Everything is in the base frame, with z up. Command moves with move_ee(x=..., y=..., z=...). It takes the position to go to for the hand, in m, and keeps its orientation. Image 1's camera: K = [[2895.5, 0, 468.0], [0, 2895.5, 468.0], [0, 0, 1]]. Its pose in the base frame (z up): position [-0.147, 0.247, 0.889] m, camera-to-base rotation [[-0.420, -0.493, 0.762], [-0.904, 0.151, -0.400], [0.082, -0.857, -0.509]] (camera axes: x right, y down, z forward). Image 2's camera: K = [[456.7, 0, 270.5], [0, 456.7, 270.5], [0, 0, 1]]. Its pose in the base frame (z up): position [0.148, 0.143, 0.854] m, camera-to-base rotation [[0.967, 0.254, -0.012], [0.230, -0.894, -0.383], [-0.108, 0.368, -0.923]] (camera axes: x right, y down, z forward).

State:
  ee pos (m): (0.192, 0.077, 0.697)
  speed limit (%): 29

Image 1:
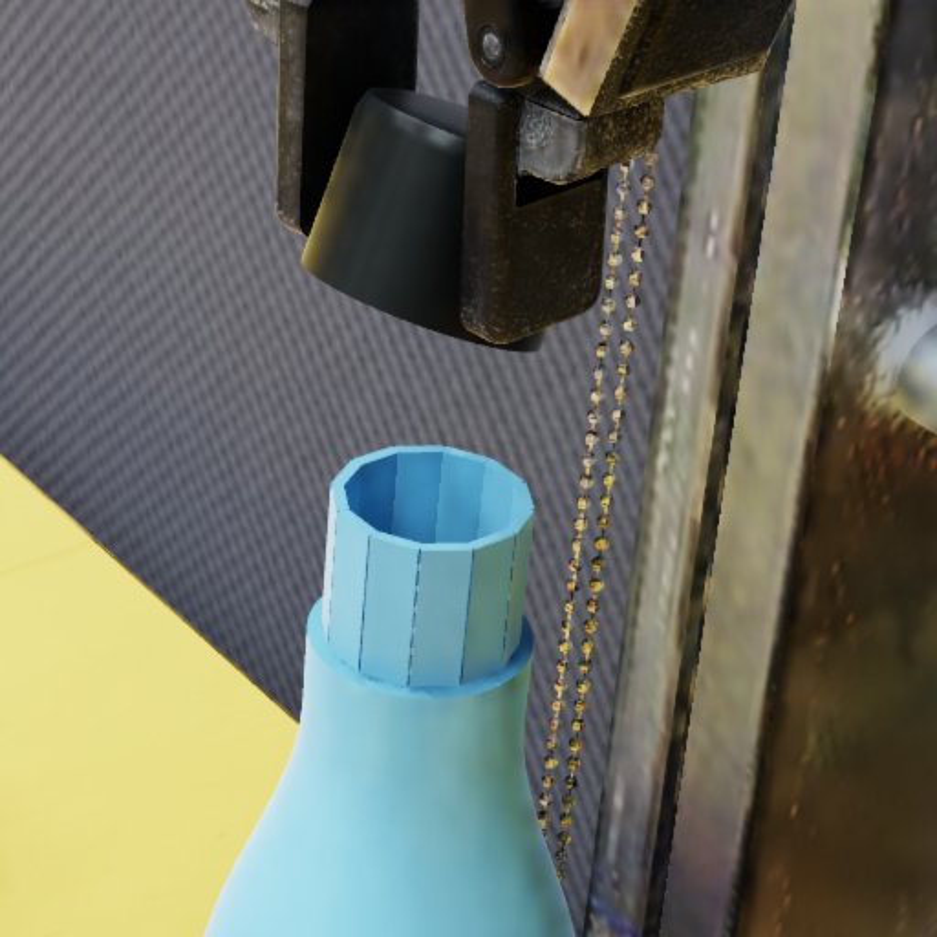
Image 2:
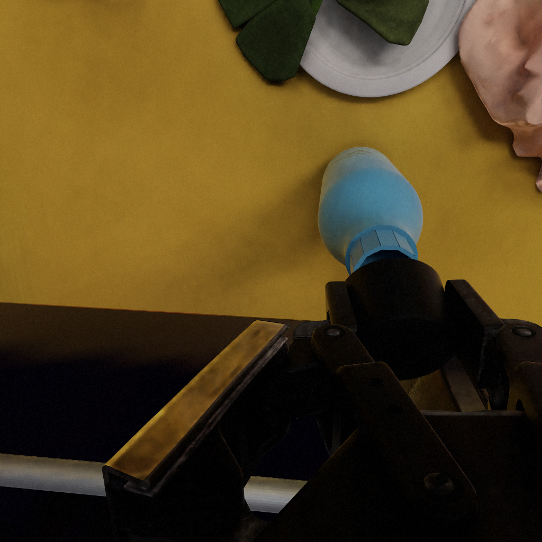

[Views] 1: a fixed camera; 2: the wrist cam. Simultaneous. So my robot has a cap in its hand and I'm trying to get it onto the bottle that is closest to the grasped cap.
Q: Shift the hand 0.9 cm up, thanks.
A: move_ee(x=0.192, y=0.077, z=0.706)
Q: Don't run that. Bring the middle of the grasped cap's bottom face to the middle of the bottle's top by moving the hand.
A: move_ee(x=0.199, y=0.069, z=0.659)
